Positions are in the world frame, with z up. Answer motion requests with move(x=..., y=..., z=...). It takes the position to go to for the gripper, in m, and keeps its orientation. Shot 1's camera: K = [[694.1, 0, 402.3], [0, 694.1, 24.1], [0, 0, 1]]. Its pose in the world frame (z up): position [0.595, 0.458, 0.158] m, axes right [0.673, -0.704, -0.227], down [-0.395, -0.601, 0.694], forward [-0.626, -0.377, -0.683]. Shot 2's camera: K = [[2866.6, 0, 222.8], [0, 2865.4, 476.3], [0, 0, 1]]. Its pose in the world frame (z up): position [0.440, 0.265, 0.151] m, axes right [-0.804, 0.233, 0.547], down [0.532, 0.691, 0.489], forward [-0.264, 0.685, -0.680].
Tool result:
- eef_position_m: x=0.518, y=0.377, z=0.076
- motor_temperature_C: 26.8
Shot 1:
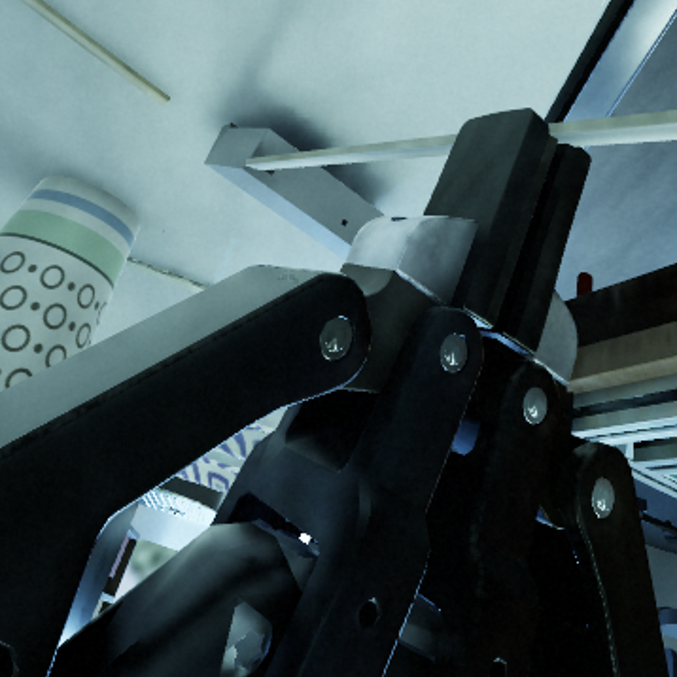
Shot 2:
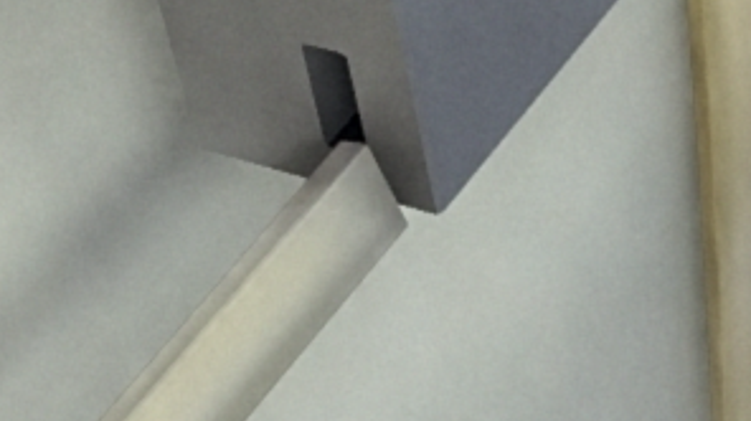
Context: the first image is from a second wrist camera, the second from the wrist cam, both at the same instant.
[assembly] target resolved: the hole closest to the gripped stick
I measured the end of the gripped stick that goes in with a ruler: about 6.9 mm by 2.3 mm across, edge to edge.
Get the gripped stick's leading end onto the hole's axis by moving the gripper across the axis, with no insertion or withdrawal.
move(x=0.519, y=0.372, z=0.074)
